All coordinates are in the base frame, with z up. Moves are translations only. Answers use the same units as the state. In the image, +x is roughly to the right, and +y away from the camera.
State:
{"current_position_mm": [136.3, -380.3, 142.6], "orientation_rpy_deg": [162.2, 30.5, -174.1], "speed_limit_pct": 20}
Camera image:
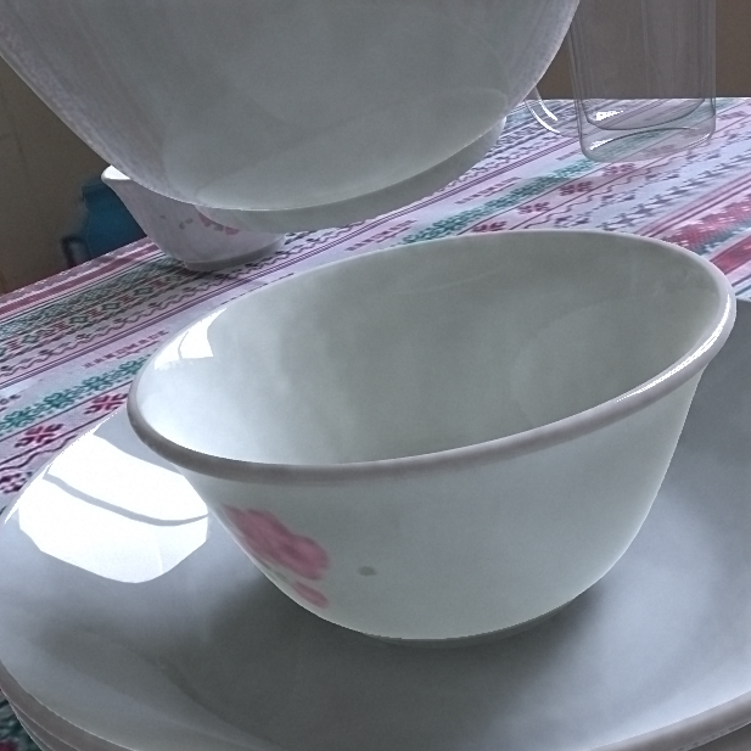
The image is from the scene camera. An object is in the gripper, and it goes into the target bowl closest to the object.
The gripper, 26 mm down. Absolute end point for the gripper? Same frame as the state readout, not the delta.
[136.3, -380.3, 116.6]
